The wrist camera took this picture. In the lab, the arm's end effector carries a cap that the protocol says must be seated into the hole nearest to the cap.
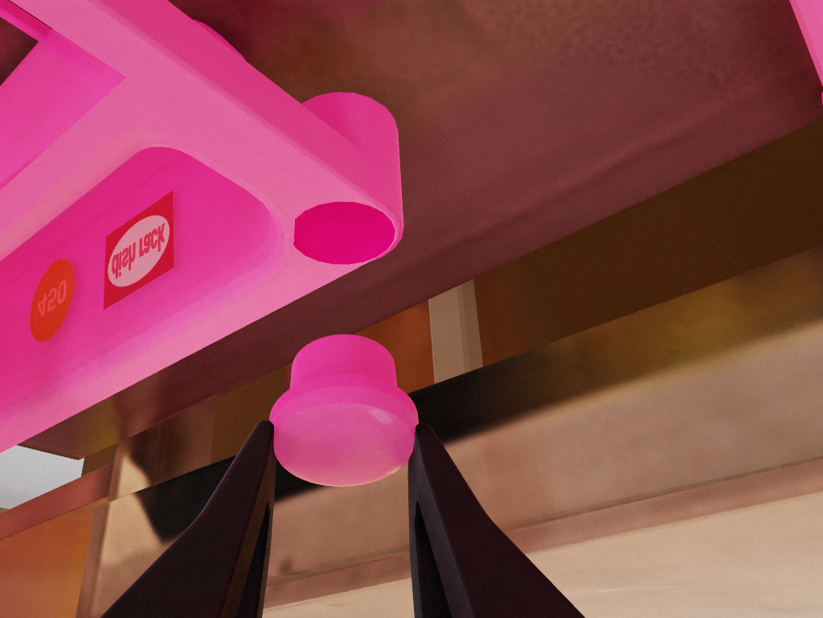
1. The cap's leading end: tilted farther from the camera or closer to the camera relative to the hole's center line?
Farther

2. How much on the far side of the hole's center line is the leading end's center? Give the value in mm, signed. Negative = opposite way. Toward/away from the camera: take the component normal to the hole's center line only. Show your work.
Leading end at x=343, y=370, hole at x=342, y=234
Gap along the axis ≈ 30.8 mm
Pushed straight in, it lands at x=343, y=252
Its miss has a component of 18.2 px farther from the camera
Scale that way ≈ 2.55 px/mm
Offset = 18.2 / 2.55 = 7.1 mm
Answer: +7.1

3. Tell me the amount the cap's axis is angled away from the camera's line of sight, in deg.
48

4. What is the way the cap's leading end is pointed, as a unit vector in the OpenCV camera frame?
[-0.07, -0.69, 0.72]

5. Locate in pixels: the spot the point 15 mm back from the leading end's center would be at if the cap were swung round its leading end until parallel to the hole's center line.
x=344, y=436

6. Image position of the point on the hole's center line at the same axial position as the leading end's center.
x=342, y=355

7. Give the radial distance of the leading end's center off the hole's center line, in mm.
7.1
